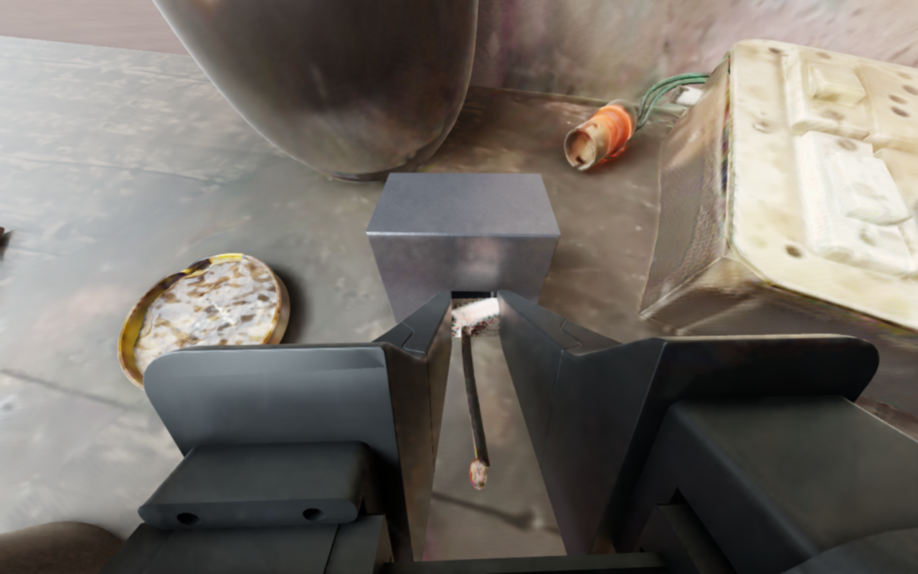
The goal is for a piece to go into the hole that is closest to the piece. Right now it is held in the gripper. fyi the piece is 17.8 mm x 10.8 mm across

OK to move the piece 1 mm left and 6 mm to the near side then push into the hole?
No. That move goes the wrong way. Swing the piece's rear end 4 deg to the far side, pivoting on its leading end. Turn it 3 deg clockwise, as seen from its rear end. Shift the piece 1 mm left and 6 mm to the far side. Then guide it straight in.
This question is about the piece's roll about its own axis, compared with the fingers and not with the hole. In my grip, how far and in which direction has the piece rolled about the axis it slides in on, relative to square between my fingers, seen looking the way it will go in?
3° counterclockwise
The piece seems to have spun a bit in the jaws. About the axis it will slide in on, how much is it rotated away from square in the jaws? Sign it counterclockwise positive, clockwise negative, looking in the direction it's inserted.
3°
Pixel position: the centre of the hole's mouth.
[471, 300]
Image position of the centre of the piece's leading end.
[474, 307]
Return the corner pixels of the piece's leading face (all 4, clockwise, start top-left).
[450, 298], [498, 297], [497, 315], [452, 316]
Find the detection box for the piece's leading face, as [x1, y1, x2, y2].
[450, 297, 498, 316]
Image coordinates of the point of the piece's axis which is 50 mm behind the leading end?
[478, 450]
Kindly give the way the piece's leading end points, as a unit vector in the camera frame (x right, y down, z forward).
[0.02, -0.70, 0.72]
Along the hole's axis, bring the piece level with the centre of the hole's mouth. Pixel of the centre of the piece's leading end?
[474, 290]
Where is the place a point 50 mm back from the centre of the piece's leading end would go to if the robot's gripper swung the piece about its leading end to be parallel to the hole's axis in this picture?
[475, 454]
